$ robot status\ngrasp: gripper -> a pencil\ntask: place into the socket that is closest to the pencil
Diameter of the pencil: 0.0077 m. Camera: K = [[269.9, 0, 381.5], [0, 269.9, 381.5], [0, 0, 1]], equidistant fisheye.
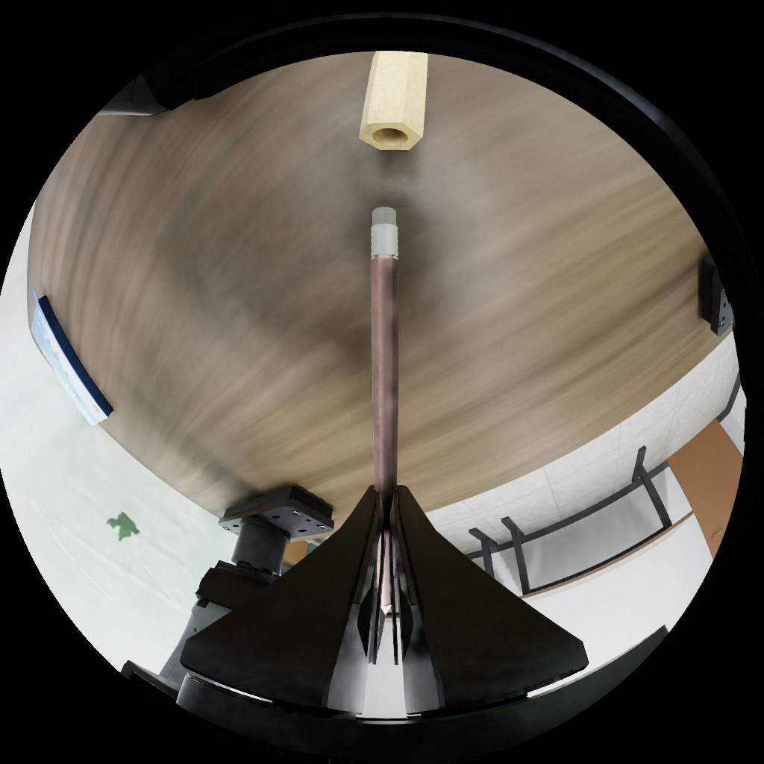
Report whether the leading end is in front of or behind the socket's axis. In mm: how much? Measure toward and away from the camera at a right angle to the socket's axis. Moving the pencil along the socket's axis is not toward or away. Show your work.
Leading end at (384, 209), socket at (390, 137)
Gap along the axis ≈ 26.9 mm
Pushed straight in, it lands at (391, 137)
Its miss has a component of 0.1 px toward the viewer
Scale that way ≈ 1.55 px/mm
Offset = 0.1 / 1.55 = 0.1 mm
Final answer: 0.1 mm in front

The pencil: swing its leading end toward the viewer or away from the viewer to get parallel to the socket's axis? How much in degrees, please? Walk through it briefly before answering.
Leading end at (384, 209)
50 mm back along its center line: (385, 377)
If it were straight, that would be at (369, 372)
The difference has a component of 4.6 px toward the viewer
At about 0.98 px/mm, that's 4.6 / 0.98 = 4.7 mm
Its back end leans asin(4.7 / 50) = 5° that way, so its leading end points away from the viewer
Final answer: 5° toward

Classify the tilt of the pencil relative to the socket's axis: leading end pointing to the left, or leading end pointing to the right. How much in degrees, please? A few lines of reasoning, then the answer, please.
Leading end at (384, 209)
50 mm back along its center line: (385, 377)
If it were straight, that would be at (369, 372)
The difference has a component of 15.7 px to the right
At about 3.32 px/mm, that's 15.7 / 3.32 = 4.7 mm
Its back end leans asin(4.7 / 50) = 5° that way, so its leading end points to the left
Final answer: 5° left
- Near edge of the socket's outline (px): (391, 128)
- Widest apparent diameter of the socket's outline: 36 px
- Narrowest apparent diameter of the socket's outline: 17 px
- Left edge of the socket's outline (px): (372, 135)
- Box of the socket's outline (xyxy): [372, 128, 408, 145]
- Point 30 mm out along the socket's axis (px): (381, 219)
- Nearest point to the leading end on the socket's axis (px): (382, 209)
